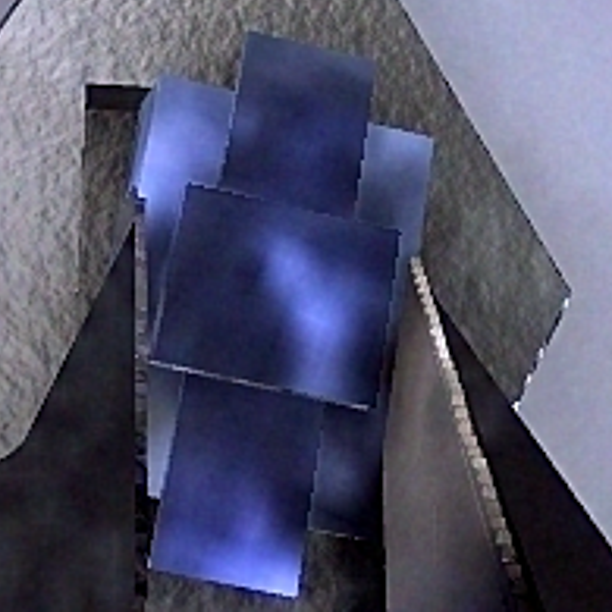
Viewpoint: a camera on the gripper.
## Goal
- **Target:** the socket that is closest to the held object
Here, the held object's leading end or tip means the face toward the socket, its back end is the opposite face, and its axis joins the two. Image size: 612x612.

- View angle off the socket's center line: 14°
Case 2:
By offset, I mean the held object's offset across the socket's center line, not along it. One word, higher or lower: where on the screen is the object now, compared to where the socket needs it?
lower
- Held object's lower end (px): [236, 313]
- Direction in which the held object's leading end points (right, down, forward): [-0.18, 0.30, 0.94]
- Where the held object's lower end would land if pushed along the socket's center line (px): [233, 315]
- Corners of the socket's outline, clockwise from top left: [86, 82], [351, 100], [358, 480], [68, 472]
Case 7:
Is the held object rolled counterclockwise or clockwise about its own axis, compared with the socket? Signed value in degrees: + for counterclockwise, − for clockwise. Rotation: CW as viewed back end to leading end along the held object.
-9
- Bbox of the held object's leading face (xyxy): [63, 104, 392, 535]
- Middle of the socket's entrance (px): [218, 275]
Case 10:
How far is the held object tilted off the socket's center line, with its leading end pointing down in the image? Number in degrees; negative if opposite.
-1
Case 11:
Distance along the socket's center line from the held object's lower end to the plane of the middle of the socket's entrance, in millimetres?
Can't tell exactly when looking along the axis: roughly 0 to 7 mm. A look from the side would help.
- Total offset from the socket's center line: 3 mm
